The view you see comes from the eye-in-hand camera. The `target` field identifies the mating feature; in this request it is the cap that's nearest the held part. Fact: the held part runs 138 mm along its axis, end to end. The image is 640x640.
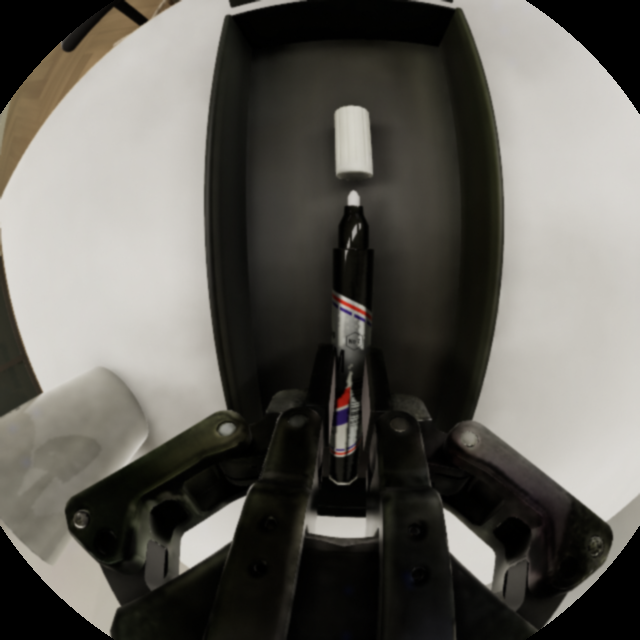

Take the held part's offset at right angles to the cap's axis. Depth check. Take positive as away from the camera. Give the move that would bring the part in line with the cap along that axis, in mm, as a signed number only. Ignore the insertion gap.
+3.7
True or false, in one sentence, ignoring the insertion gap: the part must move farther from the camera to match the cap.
True, it must move farther from the camera.
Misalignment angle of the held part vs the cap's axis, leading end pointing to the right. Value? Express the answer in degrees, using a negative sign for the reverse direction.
1
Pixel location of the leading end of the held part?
(353, 190)
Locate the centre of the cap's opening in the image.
(354, 176)
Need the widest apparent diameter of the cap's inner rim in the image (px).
31
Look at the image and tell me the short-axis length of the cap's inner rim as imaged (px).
8
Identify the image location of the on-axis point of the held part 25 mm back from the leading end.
(353, 259)
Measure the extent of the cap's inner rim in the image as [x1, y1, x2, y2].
[338, 172, 370, 180]
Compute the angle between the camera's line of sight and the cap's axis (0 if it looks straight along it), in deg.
75
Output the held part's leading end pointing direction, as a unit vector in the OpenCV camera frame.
[-0.01, -0.95, -0.30]
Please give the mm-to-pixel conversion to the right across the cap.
2.7
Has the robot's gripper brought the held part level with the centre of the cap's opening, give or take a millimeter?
No
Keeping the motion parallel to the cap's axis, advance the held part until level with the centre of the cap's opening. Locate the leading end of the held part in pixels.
(353, 173)
